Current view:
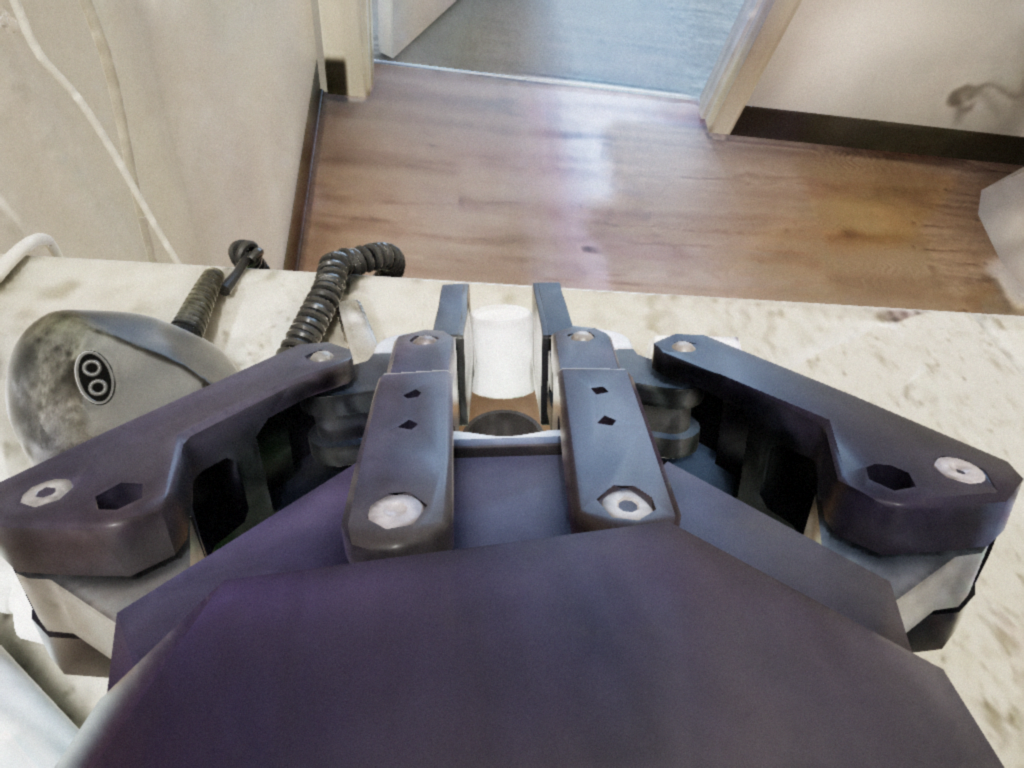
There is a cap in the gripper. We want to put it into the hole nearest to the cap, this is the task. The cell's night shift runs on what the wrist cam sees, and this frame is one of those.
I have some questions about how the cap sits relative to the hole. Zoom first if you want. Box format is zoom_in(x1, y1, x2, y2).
zoom_in(380, 290, 610, 520)
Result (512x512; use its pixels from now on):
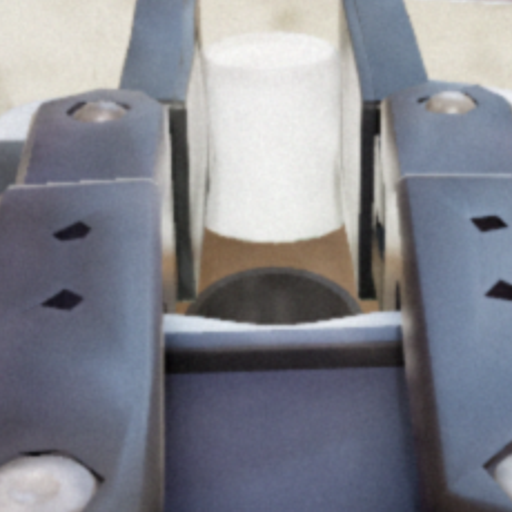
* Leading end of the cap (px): (274, 213)
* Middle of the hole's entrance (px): (274, 327)
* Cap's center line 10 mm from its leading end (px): (272, 131)
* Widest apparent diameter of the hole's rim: 163 px
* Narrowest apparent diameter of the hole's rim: 112 px
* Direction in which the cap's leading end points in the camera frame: [0.02, 0.92, 0.40]
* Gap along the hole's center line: 18.1 mm
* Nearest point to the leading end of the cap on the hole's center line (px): (271, 213)
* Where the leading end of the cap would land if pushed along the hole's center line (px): (277, 326)

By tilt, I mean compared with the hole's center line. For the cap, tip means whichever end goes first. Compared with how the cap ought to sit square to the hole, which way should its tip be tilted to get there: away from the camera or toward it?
Away from the camera

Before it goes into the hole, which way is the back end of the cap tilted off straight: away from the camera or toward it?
The back end is tilted 16° away from the camera.
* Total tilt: 16°
